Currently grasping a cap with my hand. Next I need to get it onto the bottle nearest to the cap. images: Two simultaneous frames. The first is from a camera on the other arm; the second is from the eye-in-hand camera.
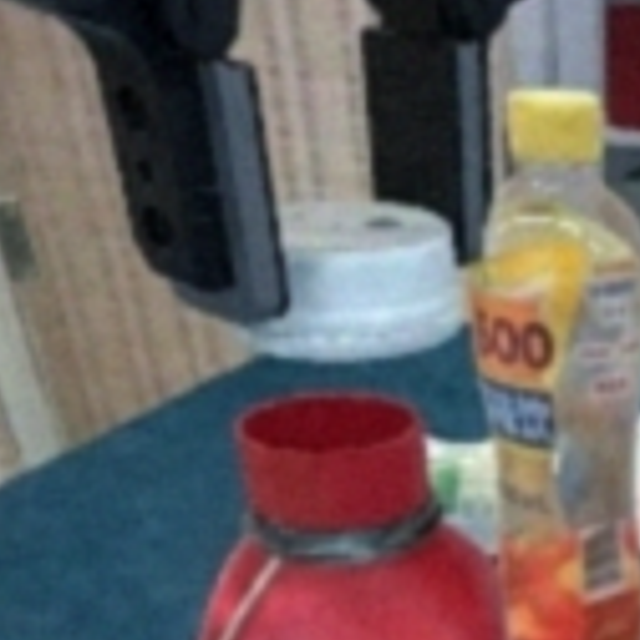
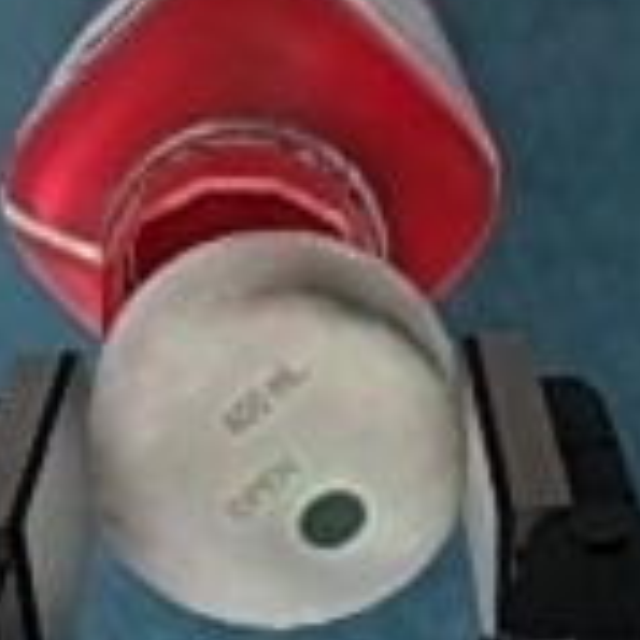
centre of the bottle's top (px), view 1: x=329, y=422
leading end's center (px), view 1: x=348, y=326
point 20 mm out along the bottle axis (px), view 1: x=313, y=315
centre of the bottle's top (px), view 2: x=239, y=311
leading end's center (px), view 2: x=278, y=398
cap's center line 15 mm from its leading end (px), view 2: x=274, y=459
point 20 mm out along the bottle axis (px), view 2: x=234, y=379
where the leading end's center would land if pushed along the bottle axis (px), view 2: x=279, y=336
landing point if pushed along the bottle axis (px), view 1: x=361, y=420
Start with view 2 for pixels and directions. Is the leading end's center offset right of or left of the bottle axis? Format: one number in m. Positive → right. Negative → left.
0.0050
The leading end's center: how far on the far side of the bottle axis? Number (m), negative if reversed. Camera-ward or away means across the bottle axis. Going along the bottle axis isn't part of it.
0.0031
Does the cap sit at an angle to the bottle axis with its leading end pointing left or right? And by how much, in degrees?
right, 1°
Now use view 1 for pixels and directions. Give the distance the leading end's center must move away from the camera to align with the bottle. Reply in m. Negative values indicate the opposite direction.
-0.0002
